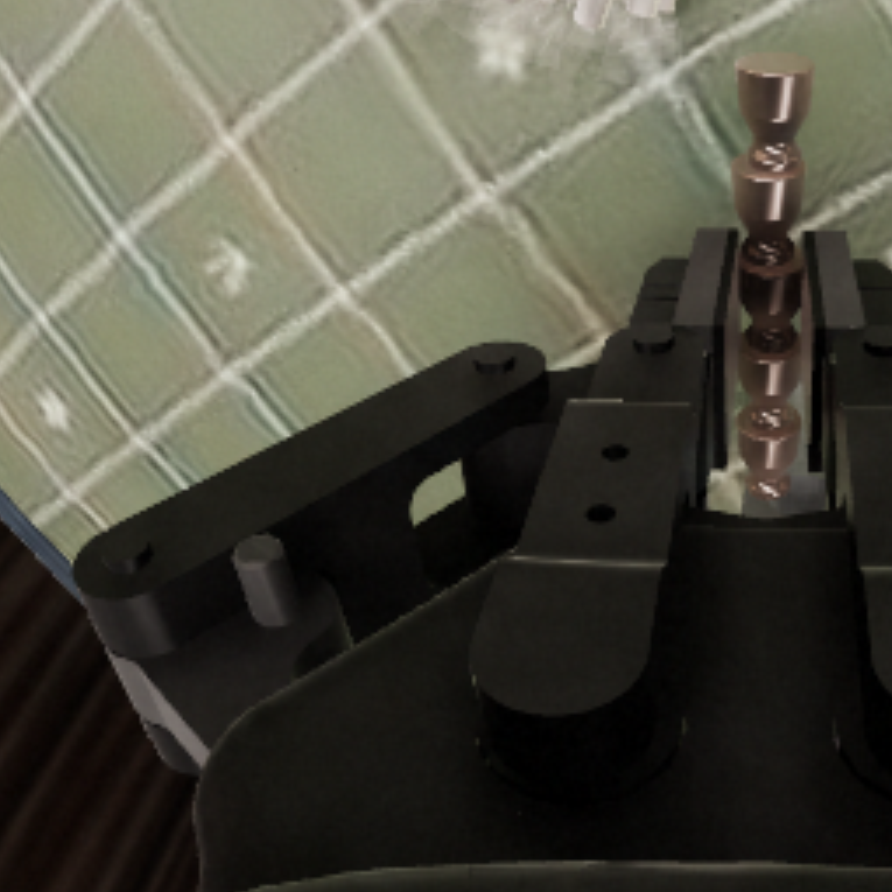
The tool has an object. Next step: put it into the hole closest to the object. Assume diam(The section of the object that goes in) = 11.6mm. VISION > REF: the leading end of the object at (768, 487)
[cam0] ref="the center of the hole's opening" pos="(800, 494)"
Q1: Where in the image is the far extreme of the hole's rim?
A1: (798, 474)

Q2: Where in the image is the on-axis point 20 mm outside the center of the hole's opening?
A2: (794, 406)

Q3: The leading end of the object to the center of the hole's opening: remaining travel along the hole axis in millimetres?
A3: 3.7 mm

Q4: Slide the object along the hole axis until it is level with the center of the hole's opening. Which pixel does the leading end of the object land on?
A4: (769, 502)

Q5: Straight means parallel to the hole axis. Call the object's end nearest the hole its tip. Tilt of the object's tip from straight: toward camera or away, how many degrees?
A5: Away, 3°

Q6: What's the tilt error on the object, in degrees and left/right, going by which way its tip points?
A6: 5° left

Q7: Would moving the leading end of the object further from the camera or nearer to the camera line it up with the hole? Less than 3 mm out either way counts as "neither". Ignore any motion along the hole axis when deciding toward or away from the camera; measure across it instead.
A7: neither

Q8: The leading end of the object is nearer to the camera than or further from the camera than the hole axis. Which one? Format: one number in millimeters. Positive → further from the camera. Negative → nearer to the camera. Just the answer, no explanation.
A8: -1.7

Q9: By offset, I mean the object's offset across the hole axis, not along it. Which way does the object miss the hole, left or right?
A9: left

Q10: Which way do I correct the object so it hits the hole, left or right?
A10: right
